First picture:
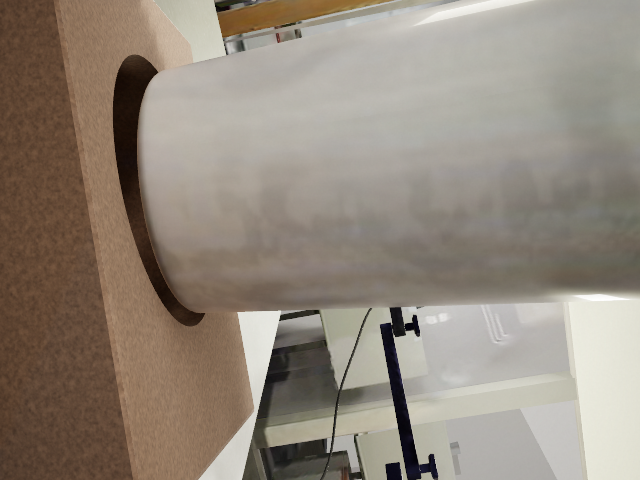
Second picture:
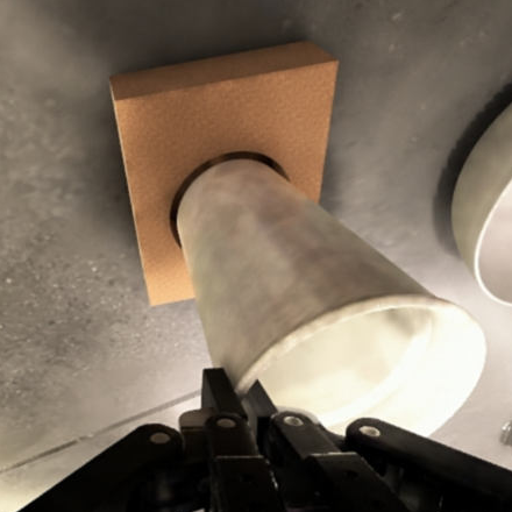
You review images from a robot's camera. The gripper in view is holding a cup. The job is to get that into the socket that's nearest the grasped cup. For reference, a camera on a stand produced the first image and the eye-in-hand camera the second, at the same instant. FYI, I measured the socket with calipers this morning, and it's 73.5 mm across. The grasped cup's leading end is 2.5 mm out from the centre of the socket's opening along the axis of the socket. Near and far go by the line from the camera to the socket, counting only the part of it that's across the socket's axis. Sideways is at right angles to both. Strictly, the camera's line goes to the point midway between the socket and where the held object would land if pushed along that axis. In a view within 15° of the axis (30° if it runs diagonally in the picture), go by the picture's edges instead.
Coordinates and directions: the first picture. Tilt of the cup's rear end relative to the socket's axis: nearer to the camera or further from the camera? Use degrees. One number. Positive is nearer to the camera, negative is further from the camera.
2

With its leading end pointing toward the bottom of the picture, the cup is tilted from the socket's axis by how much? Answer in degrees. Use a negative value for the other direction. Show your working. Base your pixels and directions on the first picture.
Leading end at (181, 193)
50 mm back along its center line: (363, 170)
If it were straight, that would be at (362, 158)
The difference has a component of 12.2 px toward the bottom of the picture
At about 3.79 px/mm, that's 12.2 / 3.79 = 3.2 mm
Its rear end leans asin(3.2 / 50) = 4° that way, so its leading end points toward the top of the picture
Final answer: -4

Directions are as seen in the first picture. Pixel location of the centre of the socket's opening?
(171, 192)

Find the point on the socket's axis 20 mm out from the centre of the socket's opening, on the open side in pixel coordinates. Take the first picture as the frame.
(242, 178)

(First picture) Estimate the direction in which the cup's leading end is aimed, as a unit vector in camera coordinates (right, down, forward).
[-0.99, 0.12, 0.11]

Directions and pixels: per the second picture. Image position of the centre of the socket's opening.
(231, 212)

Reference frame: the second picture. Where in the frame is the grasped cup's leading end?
(231, 213)

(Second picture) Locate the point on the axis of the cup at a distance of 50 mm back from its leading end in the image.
(259, 258)

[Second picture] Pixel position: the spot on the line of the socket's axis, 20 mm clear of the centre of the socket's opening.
(240, 230)

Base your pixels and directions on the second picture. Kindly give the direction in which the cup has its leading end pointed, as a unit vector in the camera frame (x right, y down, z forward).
[-0.17, -0.63, 0.76]

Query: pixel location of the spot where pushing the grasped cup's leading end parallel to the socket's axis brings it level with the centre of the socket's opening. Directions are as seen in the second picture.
(230, 211)

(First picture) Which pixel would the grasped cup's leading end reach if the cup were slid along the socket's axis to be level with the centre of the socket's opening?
(172, 195)

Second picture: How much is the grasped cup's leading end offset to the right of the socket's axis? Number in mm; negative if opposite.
-0.4

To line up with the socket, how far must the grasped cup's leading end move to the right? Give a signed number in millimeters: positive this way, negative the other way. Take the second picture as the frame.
0.4
